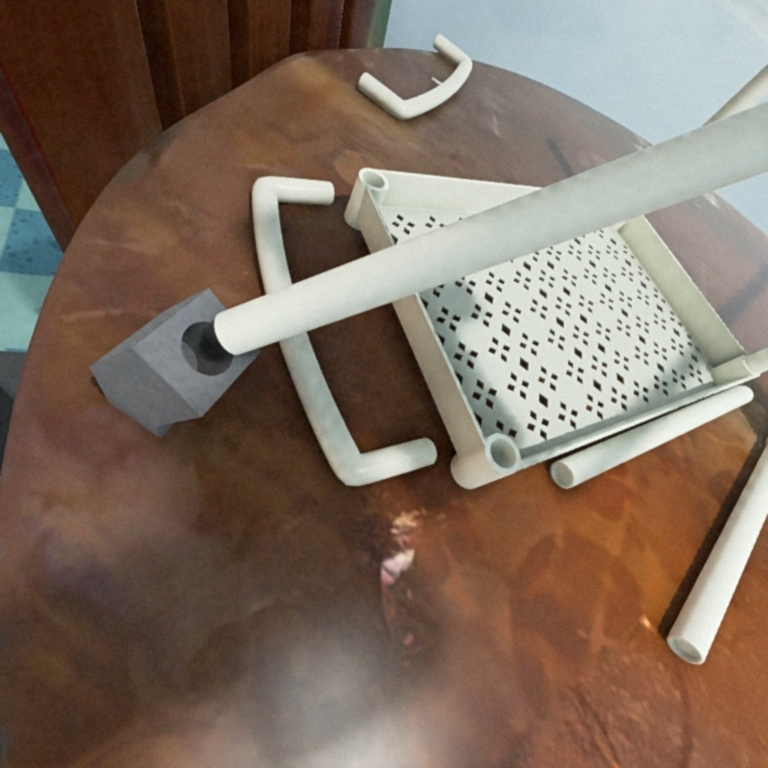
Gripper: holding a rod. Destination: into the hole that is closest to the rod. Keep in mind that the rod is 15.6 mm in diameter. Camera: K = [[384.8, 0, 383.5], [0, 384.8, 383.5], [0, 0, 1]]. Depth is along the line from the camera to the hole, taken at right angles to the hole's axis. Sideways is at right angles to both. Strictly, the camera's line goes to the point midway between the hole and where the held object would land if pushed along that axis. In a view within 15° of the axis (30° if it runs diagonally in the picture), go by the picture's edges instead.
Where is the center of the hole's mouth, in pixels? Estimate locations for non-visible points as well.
[208, 348]
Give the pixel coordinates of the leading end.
[230, 333]
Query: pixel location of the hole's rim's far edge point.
[230, 340]
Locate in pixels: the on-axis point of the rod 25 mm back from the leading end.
[291, 311]
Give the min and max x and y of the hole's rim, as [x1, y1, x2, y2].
[181, 321, 233, 375]
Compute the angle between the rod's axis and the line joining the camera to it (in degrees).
56°
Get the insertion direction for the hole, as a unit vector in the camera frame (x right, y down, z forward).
[-0.81, 0.16, 0.56]
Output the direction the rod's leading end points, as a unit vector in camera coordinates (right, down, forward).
[-0.93, 0.27, 0.26]
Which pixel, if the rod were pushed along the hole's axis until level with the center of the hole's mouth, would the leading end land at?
[221, 337]
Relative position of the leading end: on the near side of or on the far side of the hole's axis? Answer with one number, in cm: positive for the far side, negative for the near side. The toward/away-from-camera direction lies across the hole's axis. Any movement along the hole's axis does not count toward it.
0.66
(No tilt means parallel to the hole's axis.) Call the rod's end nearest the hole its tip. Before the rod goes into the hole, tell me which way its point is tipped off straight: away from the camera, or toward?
Toward
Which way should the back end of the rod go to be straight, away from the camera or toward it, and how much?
Toward the camera, 19 degrees.
